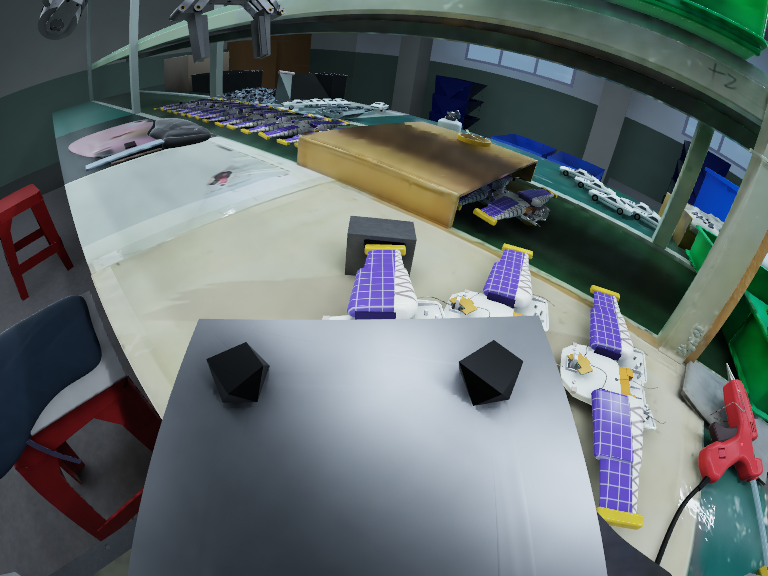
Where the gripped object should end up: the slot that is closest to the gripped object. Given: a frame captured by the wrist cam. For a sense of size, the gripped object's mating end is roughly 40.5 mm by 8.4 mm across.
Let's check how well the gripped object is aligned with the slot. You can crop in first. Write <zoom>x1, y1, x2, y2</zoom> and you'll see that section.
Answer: <zoom>320, 220, 460, 360</zoom>
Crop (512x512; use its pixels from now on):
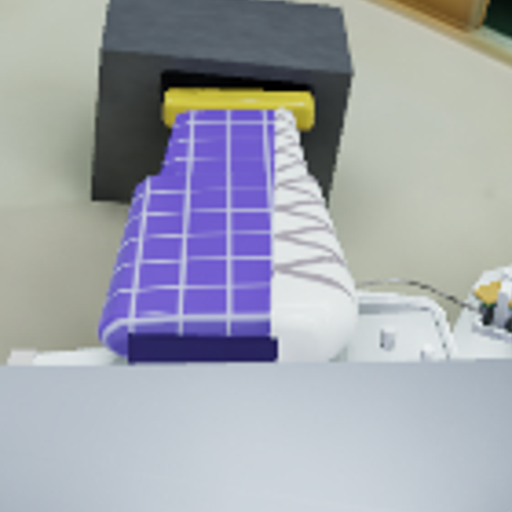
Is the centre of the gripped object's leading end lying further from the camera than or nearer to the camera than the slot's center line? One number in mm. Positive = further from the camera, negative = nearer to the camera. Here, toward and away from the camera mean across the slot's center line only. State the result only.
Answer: 0.7
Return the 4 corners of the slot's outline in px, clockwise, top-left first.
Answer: [160, 69], [317, 84], [310, 119], [156, 104]
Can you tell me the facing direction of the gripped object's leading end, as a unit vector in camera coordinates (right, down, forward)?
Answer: [0.00, -0.50, 0.86]
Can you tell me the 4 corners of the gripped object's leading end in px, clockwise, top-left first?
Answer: [165, 87], [311, 90], [310, 117], [165, 114]
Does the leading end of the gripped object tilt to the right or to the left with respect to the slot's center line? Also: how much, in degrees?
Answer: 0°
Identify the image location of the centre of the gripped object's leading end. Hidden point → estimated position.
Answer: [238, 102]
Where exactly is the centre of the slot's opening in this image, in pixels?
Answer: [236, 94]
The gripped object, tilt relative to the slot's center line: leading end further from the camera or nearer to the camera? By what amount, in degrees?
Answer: further, 7°
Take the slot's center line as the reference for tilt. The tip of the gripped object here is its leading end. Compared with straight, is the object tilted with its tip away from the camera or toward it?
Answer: It's tilted with its tip away from the camera.
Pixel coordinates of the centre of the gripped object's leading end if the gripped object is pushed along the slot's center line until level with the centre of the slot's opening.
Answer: [238, 96]
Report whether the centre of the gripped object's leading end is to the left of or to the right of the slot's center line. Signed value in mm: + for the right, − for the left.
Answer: 0.5
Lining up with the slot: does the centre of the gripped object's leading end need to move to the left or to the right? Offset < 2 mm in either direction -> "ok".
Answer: ok
